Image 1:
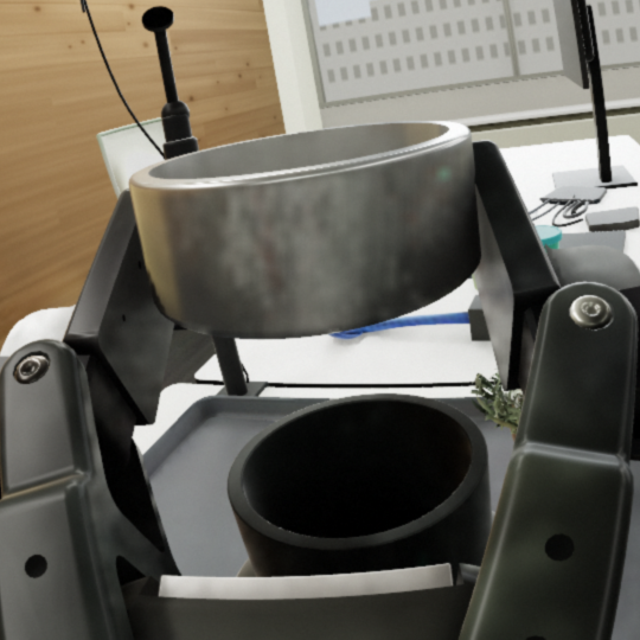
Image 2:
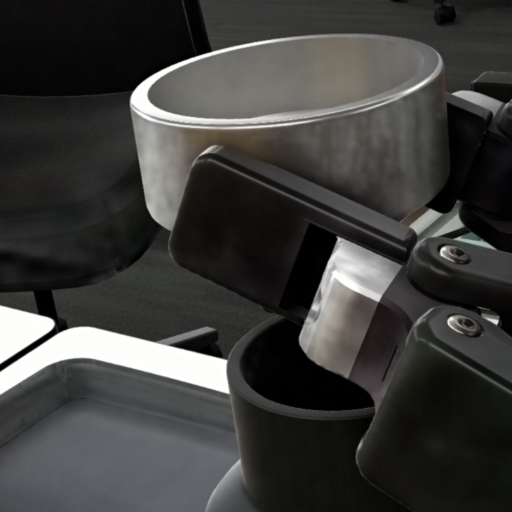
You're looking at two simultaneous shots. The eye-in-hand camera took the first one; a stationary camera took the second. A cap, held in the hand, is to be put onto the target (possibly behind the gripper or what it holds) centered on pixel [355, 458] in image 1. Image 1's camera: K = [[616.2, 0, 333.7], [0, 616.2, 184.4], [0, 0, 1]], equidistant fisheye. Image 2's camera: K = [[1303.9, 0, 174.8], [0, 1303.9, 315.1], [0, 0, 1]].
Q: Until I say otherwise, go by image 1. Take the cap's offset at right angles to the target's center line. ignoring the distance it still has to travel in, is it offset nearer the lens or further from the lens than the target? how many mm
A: further from the lens, 6.0 mm
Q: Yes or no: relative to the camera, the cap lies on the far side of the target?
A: Yes
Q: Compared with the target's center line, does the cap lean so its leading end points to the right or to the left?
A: Left
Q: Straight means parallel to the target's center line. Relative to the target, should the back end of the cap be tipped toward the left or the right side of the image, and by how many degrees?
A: Toward the left side, 2 degrees
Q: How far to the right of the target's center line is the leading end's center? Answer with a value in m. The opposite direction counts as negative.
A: -0.0003
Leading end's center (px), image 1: (317, 272)
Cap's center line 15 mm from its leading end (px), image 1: (304, 187)
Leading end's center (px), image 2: (296, 189)
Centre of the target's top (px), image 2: (347, 352)
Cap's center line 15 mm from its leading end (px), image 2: (287, 111)
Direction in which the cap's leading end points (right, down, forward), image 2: [0.15, 0.90, 0.42]
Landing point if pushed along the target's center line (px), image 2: (317, 353)
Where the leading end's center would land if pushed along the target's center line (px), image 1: (350, 441)
